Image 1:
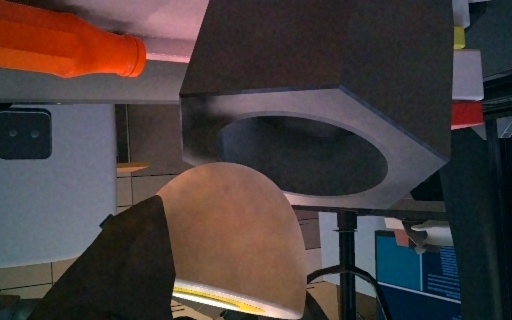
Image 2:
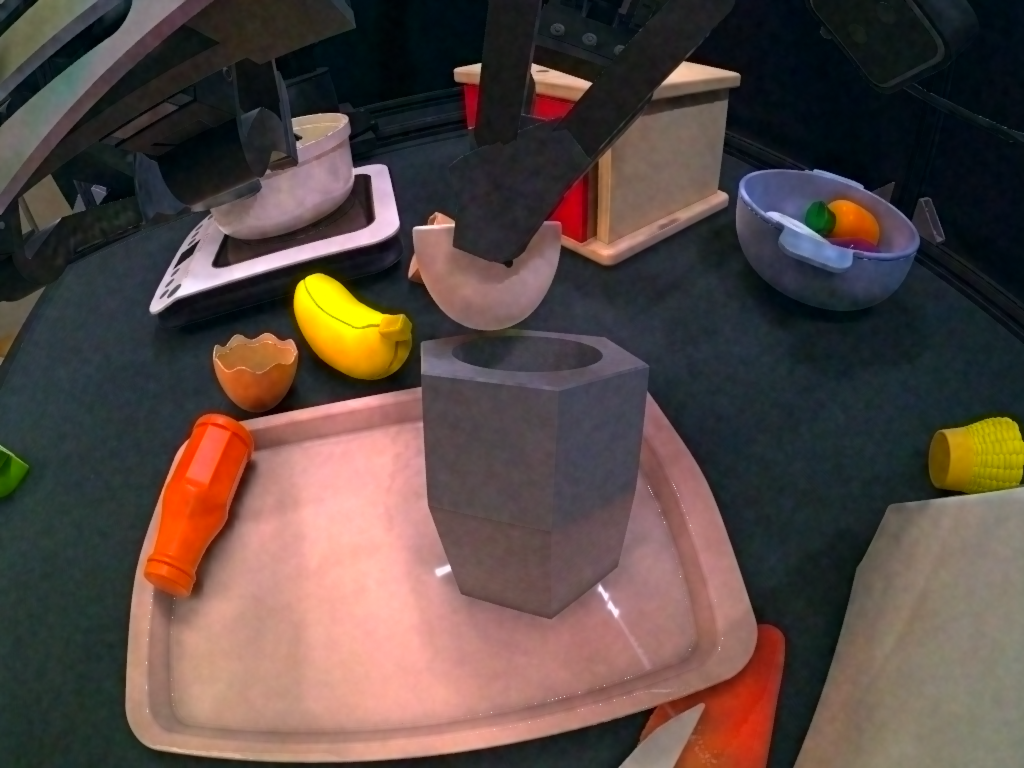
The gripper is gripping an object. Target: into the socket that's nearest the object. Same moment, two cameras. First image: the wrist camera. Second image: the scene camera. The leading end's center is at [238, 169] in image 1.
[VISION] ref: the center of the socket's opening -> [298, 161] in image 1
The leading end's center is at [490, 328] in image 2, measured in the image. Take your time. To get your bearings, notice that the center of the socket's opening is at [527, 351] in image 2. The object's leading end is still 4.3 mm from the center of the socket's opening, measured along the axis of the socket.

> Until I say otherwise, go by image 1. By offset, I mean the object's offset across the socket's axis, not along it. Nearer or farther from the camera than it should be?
farther
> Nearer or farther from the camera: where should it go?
nearer
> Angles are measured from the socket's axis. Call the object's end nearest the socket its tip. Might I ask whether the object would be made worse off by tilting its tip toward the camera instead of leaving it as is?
Yes
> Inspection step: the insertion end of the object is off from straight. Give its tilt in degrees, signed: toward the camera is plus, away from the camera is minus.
3°
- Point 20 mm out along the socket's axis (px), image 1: [282, 246]
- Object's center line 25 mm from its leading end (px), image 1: [211, 279]
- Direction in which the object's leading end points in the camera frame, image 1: [0.21, -0.91, 0.37]
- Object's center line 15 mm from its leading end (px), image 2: [488, 274]
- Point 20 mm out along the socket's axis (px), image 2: [528, 274]
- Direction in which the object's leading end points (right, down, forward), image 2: [0.03, 0.95, 0.32]
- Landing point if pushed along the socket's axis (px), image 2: [490, 343]
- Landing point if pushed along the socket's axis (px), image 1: [242, 152]
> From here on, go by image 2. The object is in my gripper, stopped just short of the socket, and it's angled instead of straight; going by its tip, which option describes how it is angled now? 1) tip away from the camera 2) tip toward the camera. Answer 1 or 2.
1
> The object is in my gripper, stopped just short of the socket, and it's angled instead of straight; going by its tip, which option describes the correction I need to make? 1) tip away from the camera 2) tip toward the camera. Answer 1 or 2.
2
